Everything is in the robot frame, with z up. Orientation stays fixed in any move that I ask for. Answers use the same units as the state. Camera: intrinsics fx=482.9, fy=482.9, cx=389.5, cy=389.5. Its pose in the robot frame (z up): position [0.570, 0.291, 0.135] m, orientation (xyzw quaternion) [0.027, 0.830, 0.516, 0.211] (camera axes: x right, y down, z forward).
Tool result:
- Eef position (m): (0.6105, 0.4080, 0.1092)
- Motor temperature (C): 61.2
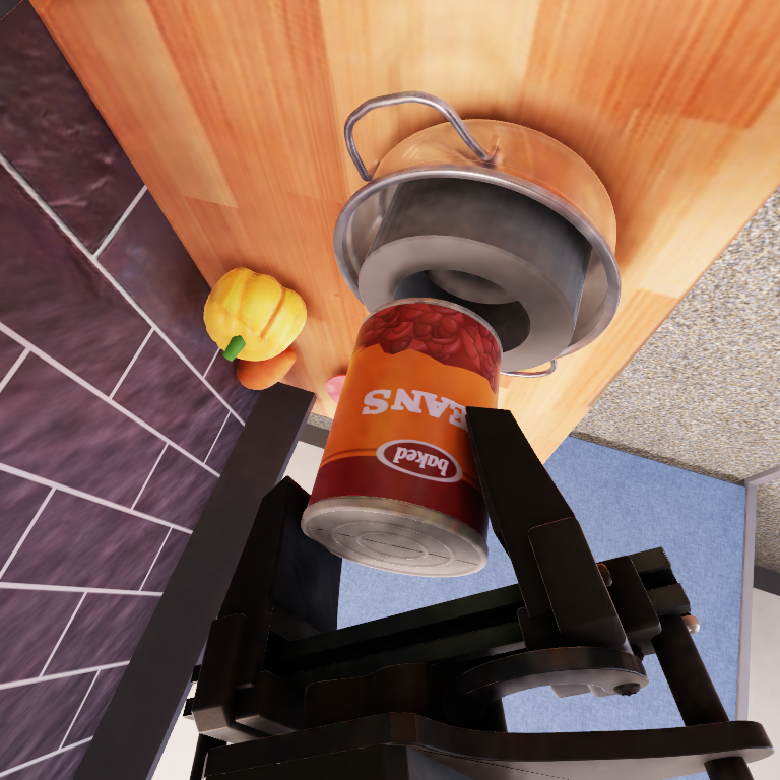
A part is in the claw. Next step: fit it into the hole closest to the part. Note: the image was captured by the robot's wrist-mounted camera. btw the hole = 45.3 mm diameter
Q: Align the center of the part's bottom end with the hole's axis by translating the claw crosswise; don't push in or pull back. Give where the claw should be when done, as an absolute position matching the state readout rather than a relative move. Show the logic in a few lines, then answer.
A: Now at (0.6105, 0.4080, 0.1092)
Move by (-0.0043, 0.0052, 0.0000)
x: 0.6105 - 0.0043 = 0.6062
y: 0.4080 + 0.0052 = 0.4132
z: 0.1092 + 0.0000 = 0.1092
=> (0.6062, 0.4132, 0.1092)
